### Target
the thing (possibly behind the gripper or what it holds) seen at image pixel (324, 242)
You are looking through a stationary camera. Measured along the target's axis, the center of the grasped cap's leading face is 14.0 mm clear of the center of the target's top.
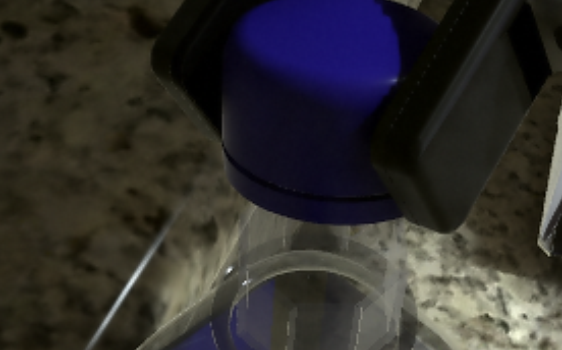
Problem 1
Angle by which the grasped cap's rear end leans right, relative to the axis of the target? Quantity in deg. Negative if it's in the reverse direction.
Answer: -3.6
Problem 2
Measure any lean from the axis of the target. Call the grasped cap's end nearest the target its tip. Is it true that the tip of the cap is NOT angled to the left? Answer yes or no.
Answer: yes
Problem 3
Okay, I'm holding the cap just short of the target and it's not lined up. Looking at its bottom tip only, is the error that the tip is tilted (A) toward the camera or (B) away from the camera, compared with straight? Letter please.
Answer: A
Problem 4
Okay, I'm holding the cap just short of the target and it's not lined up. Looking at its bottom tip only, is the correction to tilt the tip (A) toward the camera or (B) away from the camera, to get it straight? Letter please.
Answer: B
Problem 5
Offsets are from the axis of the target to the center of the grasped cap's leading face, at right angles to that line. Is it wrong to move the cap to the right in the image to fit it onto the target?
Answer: Yes
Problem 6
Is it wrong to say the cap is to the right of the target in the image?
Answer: No
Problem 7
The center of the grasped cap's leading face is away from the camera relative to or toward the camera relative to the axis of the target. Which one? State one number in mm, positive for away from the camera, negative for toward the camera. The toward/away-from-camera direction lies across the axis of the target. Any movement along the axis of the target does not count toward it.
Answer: 3
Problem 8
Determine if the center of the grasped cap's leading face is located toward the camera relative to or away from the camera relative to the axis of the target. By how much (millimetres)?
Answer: away, 3 mm
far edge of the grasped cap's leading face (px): (346, 111)
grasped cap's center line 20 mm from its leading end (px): (344, 28)
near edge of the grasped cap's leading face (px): (329, 225)
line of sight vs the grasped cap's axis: 59.8°
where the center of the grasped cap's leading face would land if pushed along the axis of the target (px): (331, 228)
